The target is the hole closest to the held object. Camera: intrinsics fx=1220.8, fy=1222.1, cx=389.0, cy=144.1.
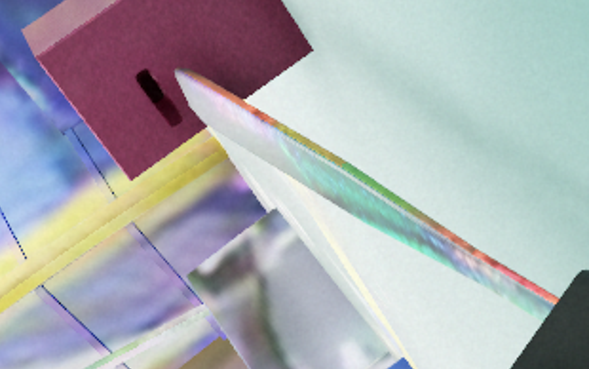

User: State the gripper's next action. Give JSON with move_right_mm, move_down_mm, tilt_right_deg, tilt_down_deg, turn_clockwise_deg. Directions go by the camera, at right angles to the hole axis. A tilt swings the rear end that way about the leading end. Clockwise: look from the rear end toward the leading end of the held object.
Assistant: {"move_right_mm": -5.1, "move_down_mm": 2.3, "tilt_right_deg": -7, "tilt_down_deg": 1, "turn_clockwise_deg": -9}
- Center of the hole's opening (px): (159, 98)
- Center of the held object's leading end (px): (186, 88)
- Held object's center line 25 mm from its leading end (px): (230, 115)
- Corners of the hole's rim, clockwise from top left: (133, 76), (147, 66), (185, 119), (171, 129)
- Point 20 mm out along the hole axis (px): (179, 122)
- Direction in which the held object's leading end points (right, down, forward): [-0.48, -0.24, 0.84]
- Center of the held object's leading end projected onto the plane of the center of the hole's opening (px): (183, 85)
